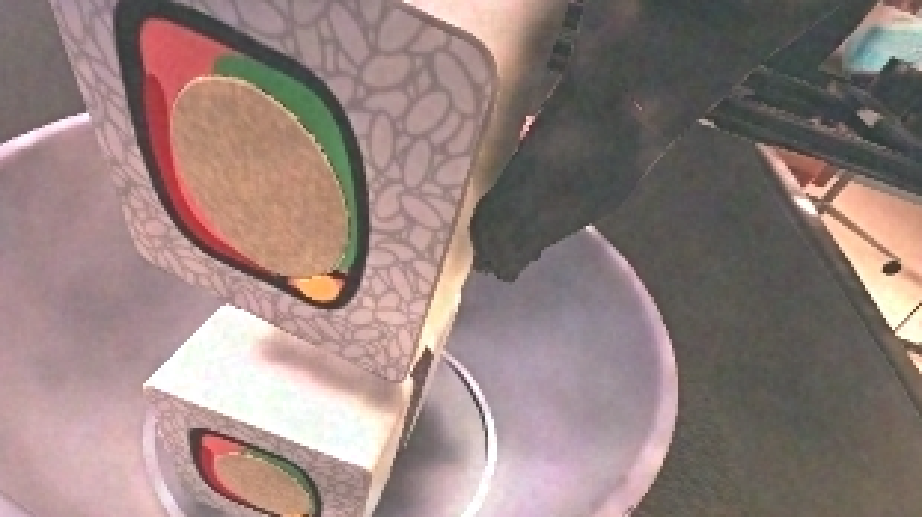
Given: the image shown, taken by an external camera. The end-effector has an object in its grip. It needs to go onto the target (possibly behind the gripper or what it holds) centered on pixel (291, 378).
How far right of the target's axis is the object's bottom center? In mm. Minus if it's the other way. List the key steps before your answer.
Bottom at [338, 315], target at [291, 378]
Gap along the axis ≈ 2.1 mm
Pushed straight on, it lands at [338, 324]
Its miss has a component of 44.6 px right
Scale that way ≈ 6.0 px/mm
Offset = 44.6 / 6.0 = 7.4 mm
Final answer: 7.4
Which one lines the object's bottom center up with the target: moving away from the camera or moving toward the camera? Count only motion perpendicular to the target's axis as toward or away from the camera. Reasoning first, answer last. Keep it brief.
Bottom at [338, 315], target at [291, 378]
Gap along the axis ≈ 2.1 mm
Pushed straight on, it lands at [338, 324]
Its miss has a component of 57.2 px away from the camera
Scale that way ≈ 4.11 px/mm
Offset = 57.2 / 4.11 = 13.9 mm
Final answer: Toward
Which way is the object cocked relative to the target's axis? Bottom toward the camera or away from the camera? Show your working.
If it were straight, the object would be seen about 50° from end-on
It's seen about 43° from end-on
Its rear end leans 50 - 43 = 7° toward the camera, so its bottom points away from the camera
Final answer: Away
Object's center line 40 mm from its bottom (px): [362, 58]
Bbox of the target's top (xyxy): [143, 302, 415, 469]
